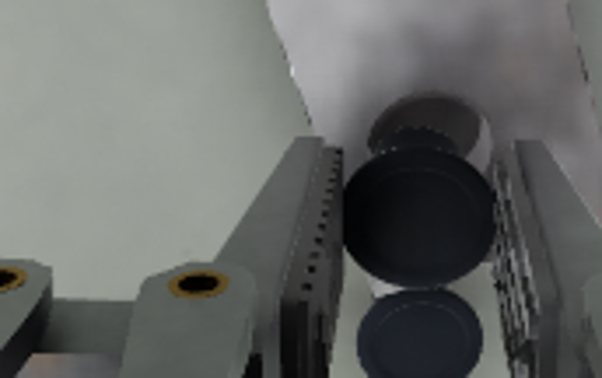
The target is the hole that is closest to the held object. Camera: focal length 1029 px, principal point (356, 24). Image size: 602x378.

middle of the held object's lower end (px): (417, 168)
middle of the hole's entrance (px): (429, 148)
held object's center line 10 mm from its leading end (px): (417, 199)
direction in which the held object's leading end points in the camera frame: [0.05, -0.36, 0.93]
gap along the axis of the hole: 0.32 cm
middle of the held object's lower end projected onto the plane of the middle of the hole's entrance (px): (415, 160)
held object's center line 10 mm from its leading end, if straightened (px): (424, 197)
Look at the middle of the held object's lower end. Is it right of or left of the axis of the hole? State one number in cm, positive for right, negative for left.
-0.29
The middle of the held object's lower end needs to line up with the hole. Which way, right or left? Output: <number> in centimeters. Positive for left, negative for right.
-0.29
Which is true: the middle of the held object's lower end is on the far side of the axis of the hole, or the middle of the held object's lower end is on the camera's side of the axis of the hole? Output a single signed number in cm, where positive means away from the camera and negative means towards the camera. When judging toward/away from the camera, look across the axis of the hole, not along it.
0.14
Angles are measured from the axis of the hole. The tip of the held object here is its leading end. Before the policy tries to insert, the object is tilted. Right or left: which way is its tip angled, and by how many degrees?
Right, 7 degrees
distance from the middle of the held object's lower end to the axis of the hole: 0.32 cm
